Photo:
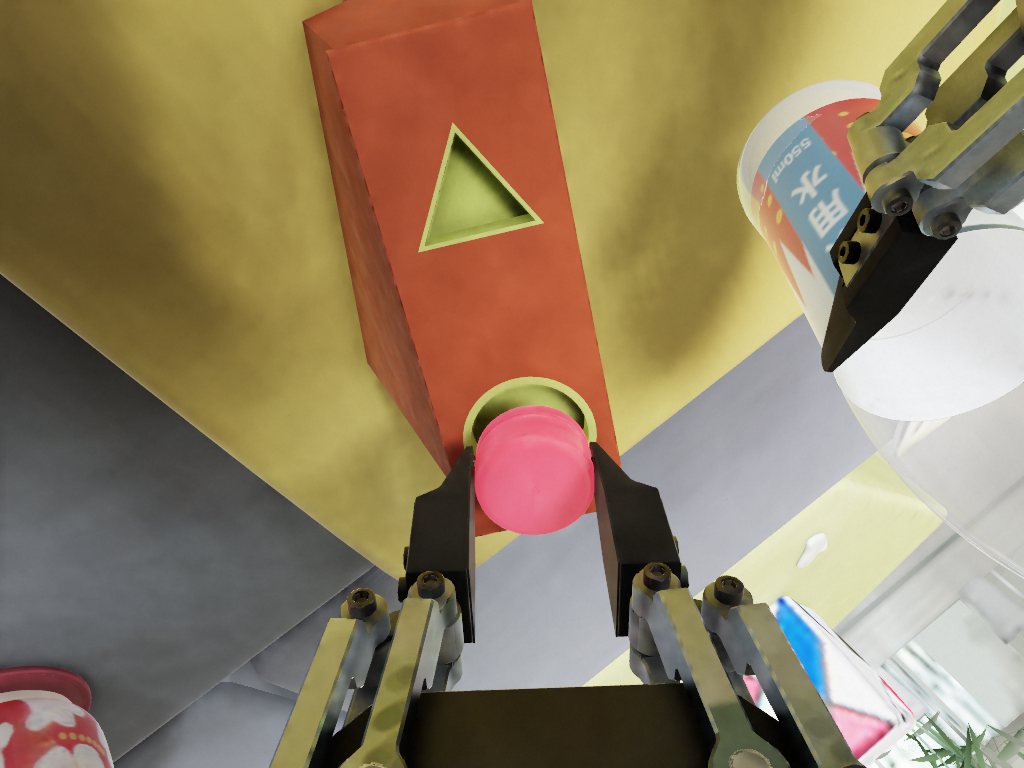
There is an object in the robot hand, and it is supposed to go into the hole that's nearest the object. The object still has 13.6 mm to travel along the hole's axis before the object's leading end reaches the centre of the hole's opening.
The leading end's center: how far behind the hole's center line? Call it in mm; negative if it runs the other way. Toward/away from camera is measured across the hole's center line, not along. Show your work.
Leading end at (532, 453), hole at (530, 438)
Gap along the axis ≈ 13.6 mm
Pushed straight in, it lands at (529, 431)
Its miss has a component of 6.5 px toward the viewer
Scale that way ≈ 2.97 px/mm
Offset = 6.5 / 2.97 = 2.2 mm
Answer: -2.2
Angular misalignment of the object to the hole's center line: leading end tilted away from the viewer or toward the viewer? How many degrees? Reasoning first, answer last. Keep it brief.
Leading end at (532, 453)
10 mm back along its center line: (534, 473)
If it were straight, that would be at (534, 471)
The difference has a component of 2.2 px away from the viewer
At about 3.22 px/mm, that's 2.2 / 3.22 = 0.7 mm
Its tail end leans asin(0.7 / 10) = 4° that way, so its leading end points toward the viewer
Answer: 4° toward
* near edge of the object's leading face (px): (526, 404)
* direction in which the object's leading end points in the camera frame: [-0.03, -0.46, 0.89]
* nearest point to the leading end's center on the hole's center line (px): (532, 460)
